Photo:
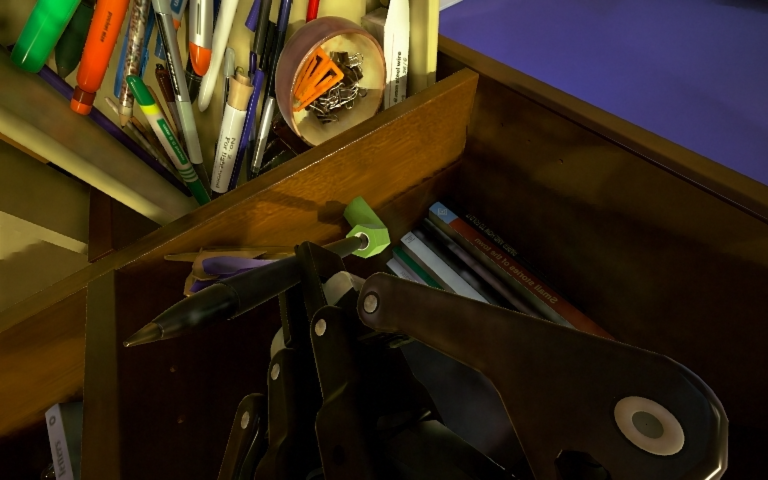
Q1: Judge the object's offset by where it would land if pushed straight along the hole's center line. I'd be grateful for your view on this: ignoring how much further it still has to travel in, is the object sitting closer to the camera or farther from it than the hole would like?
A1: closer

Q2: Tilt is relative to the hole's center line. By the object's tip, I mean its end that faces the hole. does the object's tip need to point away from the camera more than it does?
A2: no

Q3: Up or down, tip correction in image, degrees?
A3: Down 5°

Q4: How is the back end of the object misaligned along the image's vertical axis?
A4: Tilted down

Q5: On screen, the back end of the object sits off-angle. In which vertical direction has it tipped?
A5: Down
